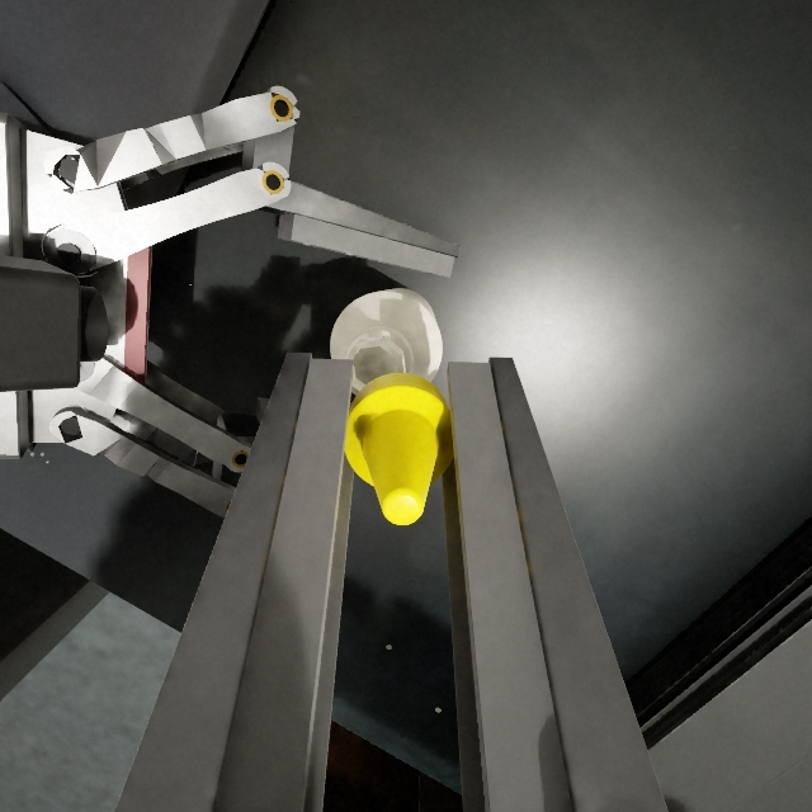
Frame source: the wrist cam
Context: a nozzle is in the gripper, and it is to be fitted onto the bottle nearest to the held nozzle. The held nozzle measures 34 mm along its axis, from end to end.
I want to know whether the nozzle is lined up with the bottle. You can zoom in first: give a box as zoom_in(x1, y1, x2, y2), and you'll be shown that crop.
zoom_in(290, 300, 540, 550)
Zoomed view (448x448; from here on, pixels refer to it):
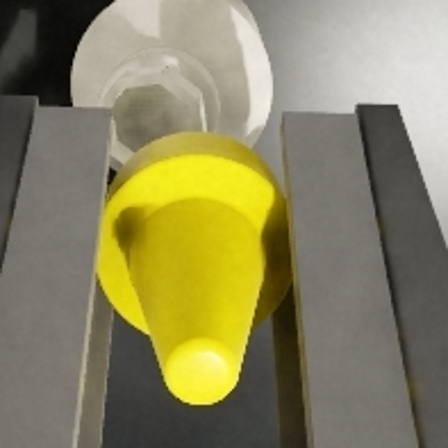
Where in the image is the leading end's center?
(195, 218)
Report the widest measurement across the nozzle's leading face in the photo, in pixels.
181
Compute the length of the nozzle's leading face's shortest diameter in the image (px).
170
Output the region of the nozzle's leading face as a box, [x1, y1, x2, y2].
[105, 129, 285, 300]
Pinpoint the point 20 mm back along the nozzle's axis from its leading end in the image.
(198, 292)
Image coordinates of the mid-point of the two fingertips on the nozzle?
(195, 183)
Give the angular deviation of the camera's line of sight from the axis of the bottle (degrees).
13
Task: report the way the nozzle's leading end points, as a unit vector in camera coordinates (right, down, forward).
[-0.03, -0.29, 0.96]
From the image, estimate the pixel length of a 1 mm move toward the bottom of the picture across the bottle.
7.4
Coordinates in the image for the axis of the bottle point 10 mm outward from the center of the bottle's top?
(138, 146)
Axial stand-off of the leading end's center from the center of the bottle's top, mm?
Unclear from nearly end-on: roughly 16 to 28 mm. A side view would settle it.
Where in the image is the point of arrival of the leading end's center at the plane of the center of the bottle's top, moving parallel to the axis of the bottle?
(202, 173)
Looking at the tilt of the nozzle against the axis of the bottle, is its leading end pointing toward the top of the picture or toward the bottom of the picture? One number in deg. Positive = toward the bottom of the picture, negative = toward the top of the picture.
-1
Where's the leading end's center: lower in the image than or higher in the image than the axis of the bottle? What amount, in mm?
6.0 mm lower
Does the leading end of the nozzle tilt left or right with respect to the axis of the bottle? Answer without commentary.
left
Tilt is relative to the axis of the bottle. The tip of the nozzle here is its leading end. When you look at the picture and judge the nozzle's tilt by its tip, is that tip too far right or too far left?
The tip is too far left.
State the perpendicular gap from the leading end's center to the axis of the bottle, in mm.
9.4
